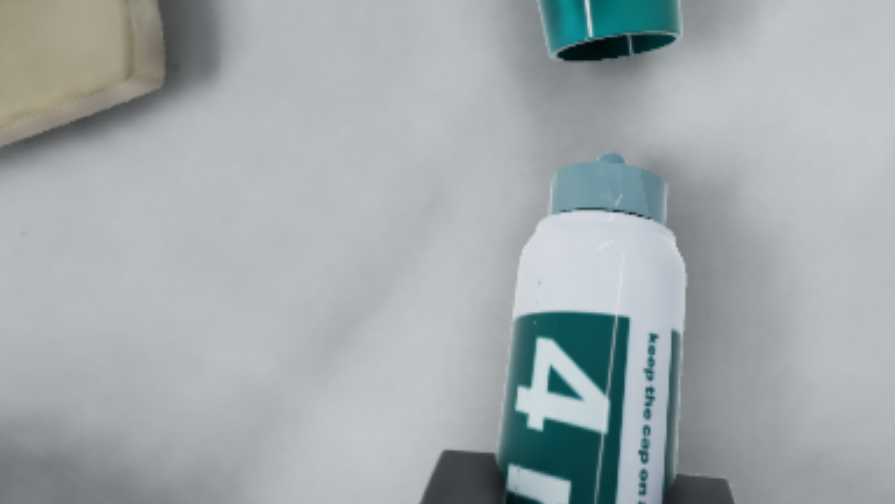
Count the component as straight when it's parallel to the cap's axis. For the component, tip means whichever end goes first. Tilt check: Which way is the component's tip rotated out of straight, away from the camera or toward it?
The tip is rotated 21° away from the camera.

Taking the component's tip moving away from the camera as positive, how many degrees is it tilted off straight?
21°

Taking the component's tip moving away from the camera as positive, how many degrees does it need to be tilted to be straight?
-21°

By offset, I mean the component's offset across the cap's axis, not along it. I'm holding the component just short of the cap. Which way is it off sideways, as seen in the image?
Left.

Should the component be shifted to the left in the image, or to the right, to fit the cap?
It should be shifted to the right.

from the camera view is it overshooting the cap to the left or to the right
to the left

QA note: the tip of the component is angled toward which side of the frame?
Right

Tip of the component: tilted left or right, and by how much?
Right by 11°
